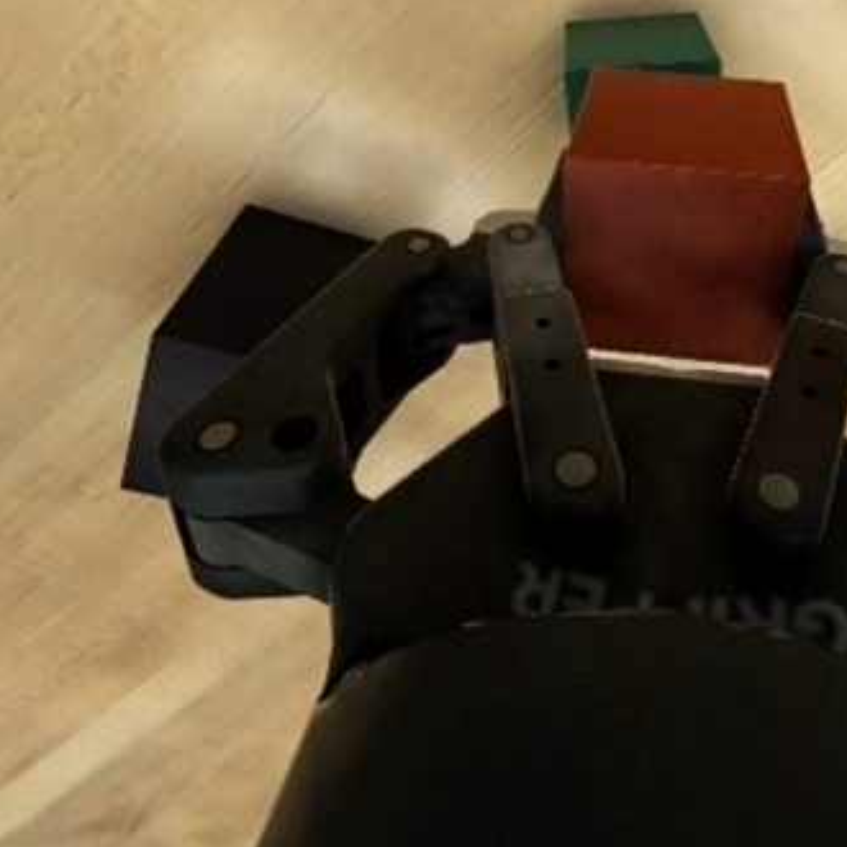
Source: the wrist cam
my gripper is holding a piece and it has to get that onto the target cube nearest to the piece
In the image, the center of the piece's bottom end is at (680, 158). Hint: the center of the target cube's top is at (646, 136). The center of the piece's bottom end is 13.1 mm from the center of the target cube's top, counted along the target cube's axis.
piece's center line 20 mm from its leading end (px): (679, 196)
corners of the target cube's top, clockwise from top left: (562, 70), (723, 58), (722, 196), (575, 208)
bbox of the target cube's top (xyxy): [562, 58, 723, 208]
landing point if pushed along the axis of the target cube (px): (674, 136)

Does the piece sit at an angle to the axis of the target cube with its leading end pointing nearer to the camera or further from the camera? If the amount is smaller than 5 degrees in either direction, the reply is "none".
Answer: none

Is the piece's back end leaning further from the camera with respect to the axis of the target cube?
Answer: no

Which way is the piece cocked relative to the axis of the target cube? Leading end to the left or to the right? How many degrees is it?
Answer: 8.8 degrees right

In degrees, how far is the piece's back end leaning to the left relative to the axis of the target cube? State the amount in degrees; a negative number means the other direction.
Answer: +8.8

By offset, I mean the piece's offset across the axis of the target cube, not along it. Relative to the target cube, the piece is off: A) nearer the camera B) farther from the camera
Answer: B

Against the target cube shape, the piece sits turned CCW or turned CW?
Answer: CW

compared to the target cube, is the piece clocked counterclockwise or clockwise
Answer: clockwise

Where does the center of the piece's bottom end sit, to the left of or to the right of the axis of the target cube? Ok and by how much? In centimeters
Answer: 0.78 cm right

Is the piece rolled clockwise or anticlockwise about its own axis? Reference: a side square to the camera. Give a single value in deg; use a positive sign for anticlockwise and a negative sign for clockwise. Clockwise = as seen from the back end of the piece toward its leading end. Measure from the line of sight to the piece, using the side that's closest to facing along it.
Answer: -3.0
